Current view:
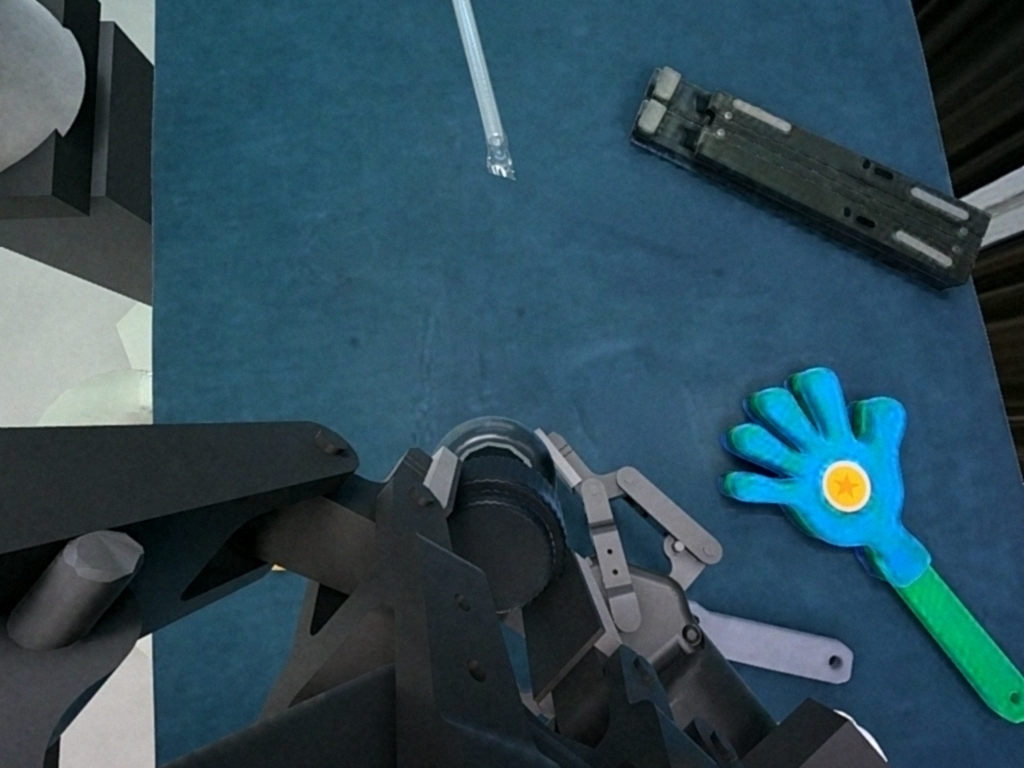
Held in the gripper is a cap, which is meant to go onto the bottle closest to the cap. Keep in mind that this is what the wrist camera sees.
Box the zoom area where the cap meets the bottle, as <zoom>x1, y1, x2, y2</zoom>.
<zoom>380, 360, 620, 600</zoom>
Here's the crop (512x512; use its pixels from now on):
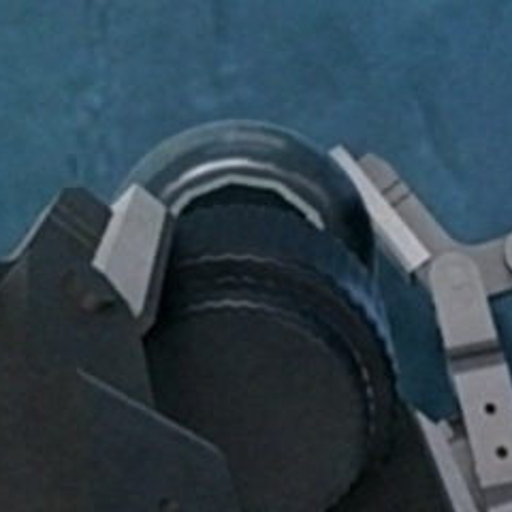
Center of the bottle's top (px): (239, 271)
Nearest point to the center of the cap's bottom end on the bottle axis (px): (242, 300)

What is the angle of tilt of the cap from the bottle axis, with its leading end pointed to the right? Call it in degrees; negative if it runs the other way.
4.3

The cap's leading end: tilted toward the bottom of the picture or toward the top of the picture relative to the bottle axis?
Up

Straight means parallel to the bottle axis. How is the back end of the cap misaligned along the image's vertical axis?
Tilted down
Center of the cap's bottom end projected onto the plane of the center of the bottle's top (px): (239, 300)

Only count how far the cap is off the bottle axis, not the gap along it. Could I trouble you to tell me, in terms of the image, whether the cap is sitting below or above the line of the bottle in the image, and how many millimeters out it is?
Below, 5.4 mm

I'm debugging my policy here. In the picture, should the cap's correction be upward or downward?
Upward

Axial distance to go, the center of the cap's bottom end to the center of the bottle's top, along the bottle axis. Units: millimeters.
Hard to tell from nearly end-on: about 26 to 45 mm. A look from the side would settle it.
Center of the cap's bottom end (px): (242, 339)
